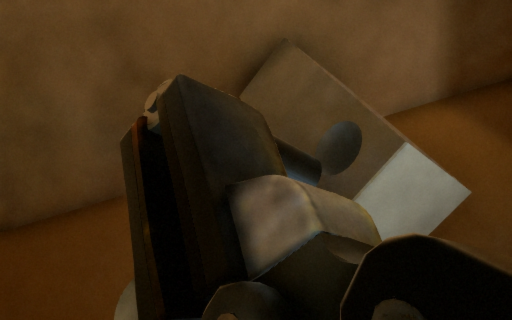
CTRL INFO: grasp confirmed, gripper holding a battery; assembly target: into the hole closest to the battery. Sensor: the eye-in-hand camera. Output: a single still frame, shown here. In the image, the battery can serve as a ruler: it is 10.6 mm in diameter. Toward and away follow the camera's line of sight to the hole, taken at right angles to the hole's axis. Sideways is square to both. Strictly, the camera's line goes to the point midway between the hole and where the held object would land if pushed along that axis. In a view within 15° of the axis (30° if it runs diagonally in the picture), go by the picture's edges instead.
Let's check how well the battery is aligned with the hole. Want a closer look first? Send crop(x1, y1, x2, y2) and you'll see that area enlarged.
crop(200, 80, 440, 320)
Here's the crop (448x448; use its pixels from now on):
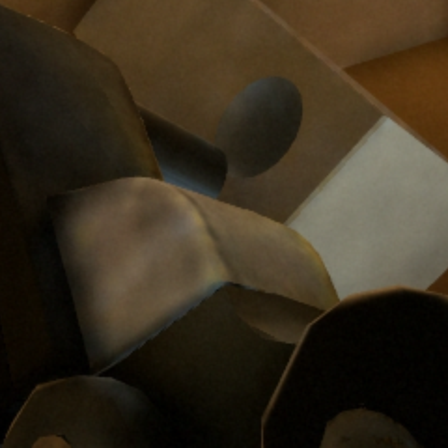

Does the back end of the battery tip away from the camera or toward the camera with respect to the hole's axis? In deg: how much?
4 degrees toward

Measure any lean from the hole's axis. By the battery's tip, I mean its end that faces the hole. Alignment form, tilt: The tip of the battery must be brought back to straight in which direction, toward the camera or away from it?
The tip must be brought back 4° toward the camera.
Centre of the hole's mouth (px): (256, 126)
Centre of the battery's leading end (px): (198, 181)
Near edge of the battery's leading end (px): (222, 197)
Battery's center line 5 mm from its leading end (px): (172, 168)
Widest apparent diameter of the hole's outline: 113 px
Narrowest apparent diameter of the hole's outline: 75 px
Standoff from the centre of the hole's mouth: 7 mm
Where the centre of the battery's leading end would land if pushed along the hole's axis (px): (230, 199)
